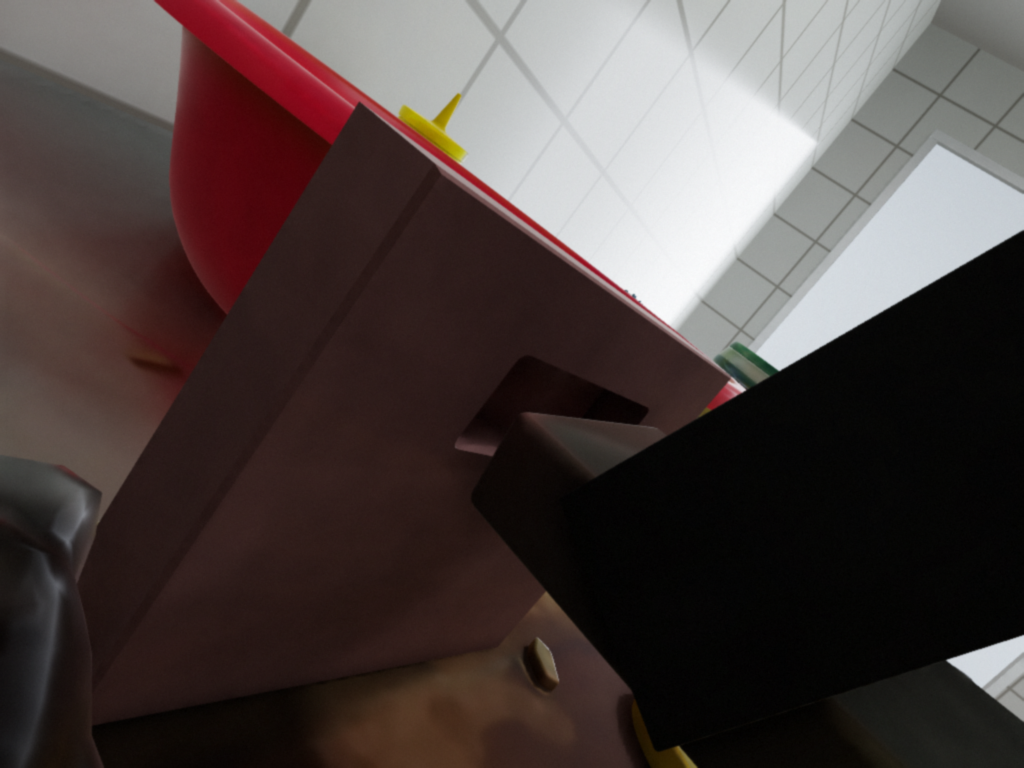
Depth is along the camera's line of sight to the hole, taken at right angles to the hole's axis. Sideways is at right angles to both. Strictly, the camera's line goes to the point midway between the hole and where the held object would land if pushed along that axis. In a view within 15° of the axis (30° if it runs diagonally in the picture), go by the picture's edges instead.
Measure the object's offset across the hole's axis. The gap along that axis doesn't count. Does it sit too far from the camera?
Yes.
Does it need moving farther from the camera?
No.
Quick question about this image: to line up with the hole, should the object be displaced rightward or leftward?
It should be displaced rightward.
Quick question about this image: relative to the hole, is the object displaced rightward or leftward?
It's displaced leftward.
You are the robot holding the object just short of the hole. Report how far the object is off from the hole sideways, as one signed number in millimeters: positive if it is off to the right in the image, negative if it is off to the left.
-3.0 mm
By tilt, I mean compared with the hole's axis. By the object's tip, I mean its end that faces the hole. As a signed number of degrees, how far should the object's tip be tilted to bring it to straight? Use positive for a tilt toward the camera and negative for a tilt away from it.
+2°
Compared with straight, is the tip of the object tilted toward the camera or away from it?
The tip is tilted 2° away from the camera.
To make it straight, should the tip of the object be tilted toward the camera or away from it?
The tip should be tilted 2° toward the camera.
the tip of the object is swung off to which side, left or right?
left
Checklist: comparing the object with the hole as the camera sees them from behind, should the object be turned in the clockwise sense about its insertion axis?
Yes
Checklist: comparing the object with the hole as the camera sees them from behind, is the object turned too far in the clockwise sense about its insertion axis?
No
